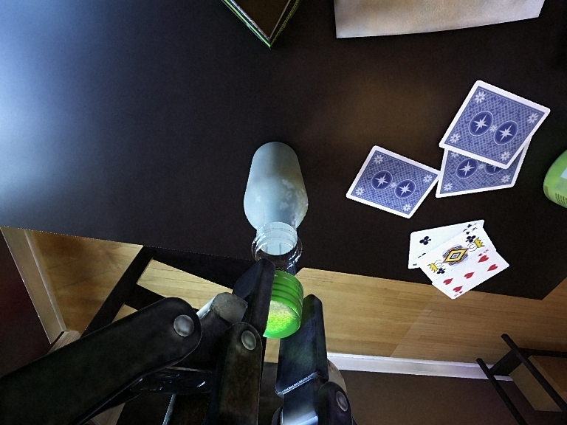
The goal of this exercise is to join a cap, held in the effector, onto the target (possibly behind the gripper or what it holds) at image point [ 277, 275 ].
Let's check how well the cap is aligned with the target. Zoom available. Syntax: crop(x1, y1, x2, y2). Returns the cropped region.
crop(230, 250, 330, 350)
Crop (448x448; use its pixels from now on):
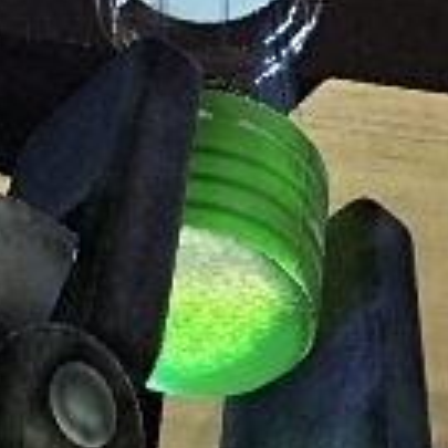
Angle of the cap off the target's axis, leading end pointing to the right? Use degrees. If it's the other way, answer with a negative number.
9.0
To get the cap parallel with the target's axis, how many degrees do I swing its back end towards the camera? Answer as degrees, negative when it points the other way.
0.1
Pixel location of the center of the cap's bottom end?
(209, 175)
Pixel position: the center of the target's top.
(211, 113)
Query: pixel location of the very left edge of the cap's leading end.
(90, 164)
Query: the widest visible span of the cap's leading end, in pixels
241 px
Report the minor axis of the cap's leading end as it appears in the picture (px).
166 px
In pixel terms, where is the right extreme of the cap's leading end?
(330, 187)
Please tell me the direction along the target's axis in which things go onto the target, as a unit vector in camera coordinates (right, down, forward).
[-0.03, -0.51, 0.86]
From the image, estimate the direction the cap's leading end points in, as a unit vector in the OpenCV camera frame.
[0.12, -0.51, 0.85]
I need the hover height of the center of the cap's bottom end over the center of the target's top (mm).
8.3 mm
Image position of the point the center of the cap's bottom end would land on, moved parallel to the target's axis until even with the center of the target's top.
(208, 119)
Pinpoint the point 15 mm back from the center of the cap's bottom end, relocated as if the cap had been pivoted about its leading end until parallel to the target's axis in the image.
(211, 298)
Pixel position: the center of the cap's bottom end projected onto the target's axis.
(212, 169)
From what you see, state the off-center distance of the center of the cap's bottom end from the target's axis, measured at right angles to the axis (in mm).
1.0 mm
